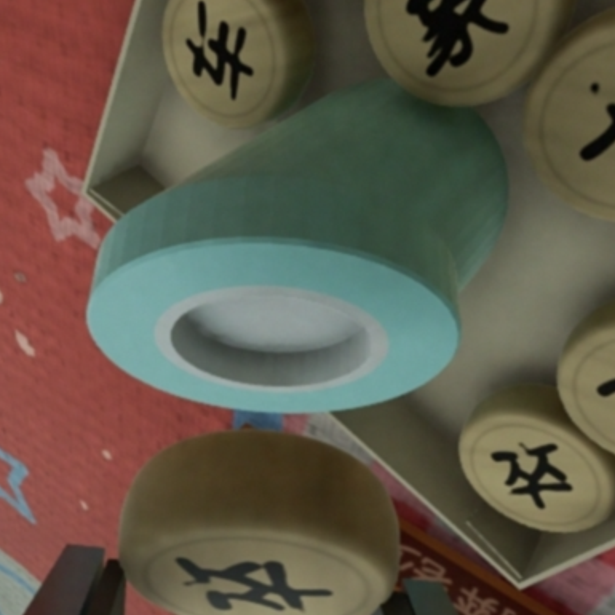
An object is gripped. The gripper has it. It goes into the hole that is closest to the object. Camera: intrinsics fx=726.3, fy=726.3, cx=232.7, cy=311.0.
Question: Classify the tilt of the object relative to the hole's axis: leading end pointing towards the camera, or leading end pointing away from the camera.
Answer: away
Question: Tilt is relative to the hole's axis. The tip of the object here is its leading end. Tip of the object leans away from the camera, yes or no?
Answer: Yes
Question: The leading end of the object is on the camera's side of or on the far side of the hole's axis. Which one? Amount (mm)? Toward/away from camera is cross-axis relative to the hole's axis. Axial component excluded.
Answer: camera's side, 20.4 mm
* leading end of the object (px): x=261, y=489
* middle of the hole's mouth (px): x=270, y=346
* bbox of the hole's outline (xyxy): [170, 295, 372, 386]
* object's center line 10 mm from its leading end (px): x=255, y=579
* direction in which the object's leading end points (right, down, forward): [0.09, -0.74, 0.67]
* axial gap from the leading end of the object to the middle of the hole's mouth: 27.7 mm
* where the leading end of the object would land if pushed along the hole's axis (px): x=273, y=274
